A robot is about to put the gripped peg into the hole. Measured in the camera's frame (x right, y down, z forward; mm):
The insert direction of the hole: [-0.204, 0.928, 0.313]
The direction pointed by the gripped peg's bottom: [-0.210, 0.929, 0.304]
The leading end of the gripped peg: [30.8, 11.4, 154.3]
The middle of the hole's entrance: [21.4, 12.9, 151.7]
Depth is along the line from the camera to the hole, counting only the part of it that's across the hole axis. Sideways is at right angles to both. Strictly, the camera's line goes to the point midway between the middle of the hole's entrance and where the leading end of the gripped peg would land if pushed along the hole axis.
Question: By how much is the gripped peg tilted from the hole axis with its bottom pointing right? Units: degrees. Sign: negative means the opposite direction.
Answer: 0
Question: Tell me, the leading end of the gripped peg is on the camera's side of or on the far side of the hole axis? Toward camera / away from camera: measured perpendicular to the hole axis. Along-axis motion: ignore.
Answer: Far side
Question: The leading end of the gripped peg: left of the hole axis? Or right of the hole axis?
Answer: Right
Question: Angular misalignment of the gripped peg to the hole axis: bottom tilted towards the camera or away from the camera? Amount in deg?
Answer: 1° towards
